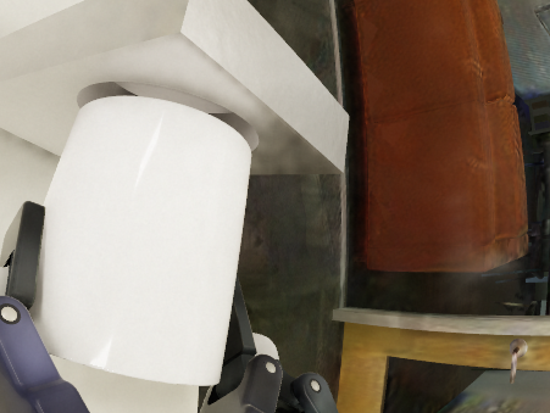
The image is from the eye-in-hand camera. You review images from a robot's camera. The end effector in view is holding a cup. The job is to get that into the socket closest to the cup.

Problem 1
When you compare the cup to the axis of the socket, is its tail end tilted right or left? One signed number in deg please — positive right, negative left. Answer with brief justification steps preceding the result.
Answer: Leading end at (163, 140)
50 mm back along its center line: (129, 274)
If it were straight, that would be at (128, 274)
The difference has a component of 1.3 px right
At about 2.97 px/mm, that's 1.3 / 2.97 = 0.4 mm
Its tail end leans asin(0.4 / 50) = 0° that way
Answer: 0
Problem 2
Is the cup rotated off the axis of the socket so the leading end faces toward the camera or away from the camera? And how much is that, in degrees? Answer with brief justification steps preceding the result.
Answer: If it were straight, the cup would be seen about 73° from end-on
It's seen about 67° from end-on
Its tail end leans 73 - 67 = 6° toward the camera, so its leading end points away from the camera
Answer: away, 6 deg
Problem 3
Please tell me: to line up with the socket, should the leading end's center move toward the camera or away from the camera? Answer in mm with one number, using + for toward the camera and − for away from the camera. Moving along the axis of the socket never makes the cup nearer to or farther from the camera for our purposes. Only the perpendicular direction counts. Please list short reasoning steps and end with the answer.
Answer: Leading end at (163, 140), socket at (166, 125)
Gap along the axis ≈ 6.9 mm
Pushed straight in, it lands at (167, 123)
Its miss has a component of 2.6 px toward the camera
Scale that way ≈ 0.87 px/mm
Offset = 2.6 / 0.87 = 3.0 mm
Answer: -3.0
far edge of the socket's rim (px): (159, 150)
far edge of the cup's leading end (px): (155, 168)
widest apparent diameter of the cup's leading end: 179 px
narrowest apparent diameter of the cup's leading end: 70 px
